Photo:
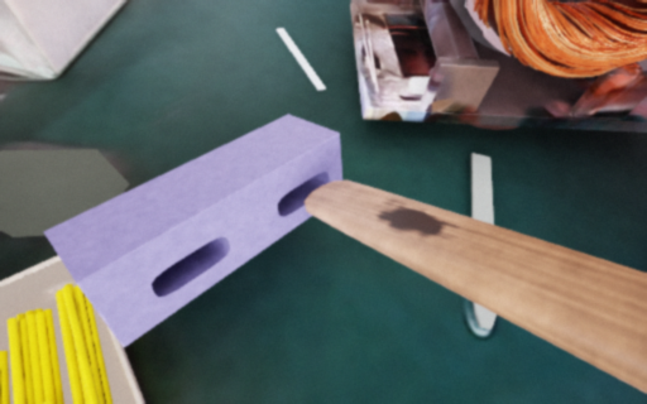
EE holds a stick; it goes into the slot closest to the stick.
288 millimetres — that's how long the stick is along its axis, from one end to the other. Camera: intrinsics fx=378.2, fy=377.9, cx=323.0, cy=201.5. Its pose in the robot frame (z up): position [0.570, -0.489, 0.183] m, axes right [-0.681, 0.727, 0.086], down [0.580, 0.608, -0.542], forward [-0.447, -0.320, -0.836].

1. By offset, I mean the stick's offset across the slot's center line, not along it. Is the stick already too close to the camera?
Yes

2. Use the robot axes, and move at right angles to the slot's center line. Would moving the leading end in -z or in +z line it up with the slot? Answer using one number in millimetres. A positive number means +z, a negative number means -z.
-4

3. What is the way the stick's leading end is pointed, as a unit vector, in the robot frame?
[0.01, -0.90, -0.44]

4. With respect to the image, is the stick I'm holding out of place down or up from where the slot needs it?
up

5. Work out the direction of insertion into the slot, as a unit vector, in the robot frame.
[0.00, -0.94, -0.35]

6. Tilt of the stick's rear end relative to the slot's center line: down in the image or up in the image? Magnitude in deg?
Up, 3°

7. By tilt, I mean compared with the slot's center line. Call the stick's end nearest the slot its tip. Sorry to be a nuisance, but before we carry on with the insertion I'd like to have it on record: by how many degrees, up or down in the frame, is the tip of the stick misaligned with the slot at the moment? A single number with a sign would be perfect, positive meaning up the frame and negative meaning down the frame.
-3°

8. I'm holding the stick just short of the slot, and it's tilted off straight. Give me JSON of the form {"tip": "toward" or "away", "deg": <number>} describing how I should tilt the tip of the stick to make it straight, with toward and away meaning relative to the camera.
{"tip": "toward", "deg": 4}

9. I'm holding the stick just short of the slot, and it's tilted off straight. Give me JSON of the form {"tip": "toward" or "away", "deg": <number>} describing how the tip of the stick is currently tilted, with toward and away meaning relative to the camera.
{"tip": "away", "deg": 4}

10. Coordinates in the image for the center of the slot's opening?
[304, 193]

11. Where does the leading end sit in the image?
[316, 190]

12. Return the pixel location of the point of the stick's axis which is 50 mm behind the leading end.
[437, 240]

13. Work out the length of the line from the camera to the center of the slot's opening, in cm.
14.7 cm

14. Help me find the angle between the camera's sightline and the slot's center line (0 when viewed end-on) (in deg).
51°

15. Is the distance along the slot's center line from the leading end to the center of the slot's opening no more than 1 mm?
No

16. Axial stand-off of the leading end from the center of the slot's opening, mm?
7 mm

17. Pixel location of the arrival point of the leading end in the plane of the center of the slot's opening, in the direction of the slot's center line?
[304, 184]
